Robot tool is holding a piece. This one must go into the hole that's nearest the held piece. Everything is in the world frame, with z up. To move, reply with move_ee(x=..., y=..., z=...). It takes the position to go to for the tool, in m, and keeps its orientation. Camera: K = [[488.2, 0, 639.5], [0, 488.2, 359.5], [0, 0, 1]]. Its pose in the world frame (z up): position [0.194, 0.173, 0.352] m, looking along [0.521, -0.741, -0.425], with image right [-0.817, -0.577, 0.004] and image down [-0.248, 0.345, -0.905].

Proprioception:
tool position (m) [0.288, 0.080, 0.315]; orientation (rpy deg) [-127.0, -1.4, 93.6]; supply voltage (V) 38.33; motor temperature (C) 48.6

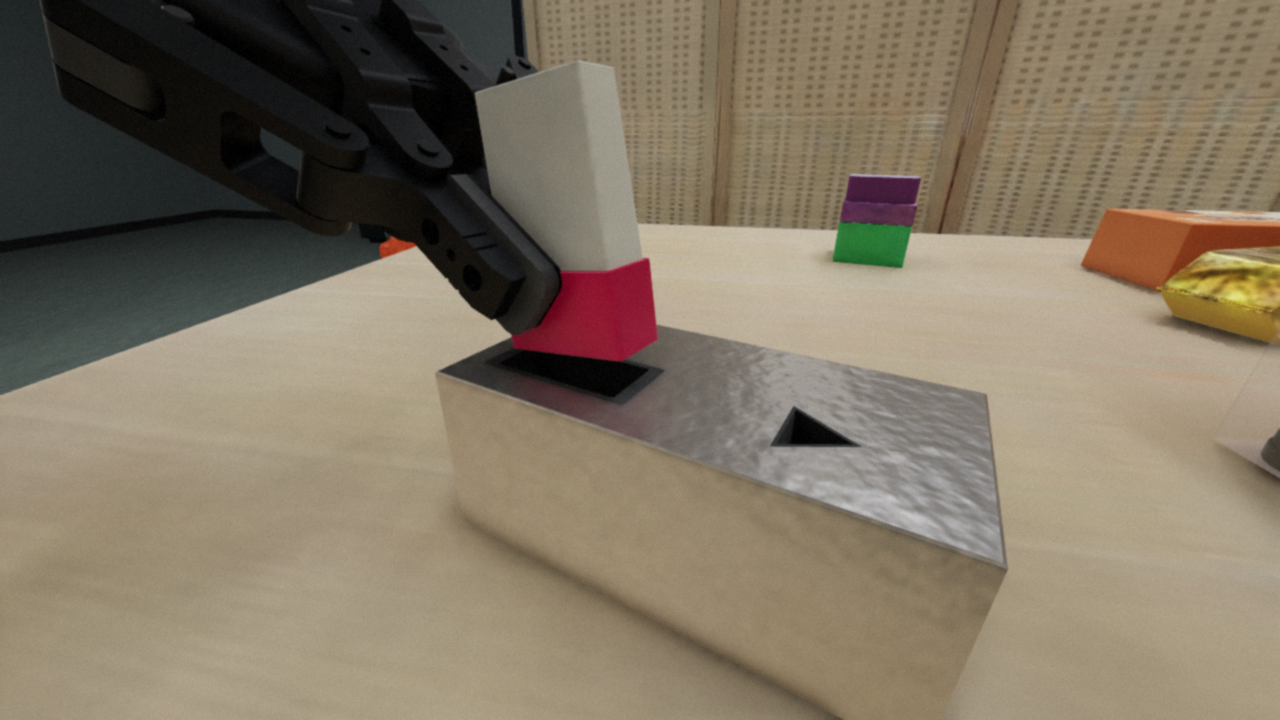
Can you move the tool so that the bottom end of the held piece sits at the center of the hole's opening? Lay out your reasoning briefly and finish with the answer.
Now at [0.288, 0.080, 0.315]
Move by [0.004, 0.001, -0.008]
x: 0.288 + 0.004 = 0.292
y: 0.080 + 0.001 = 0.081
z: 0.315 - 0.008 = 0.307
Final answer: move_ee(x=0.292, y=0.081, z=0.307)
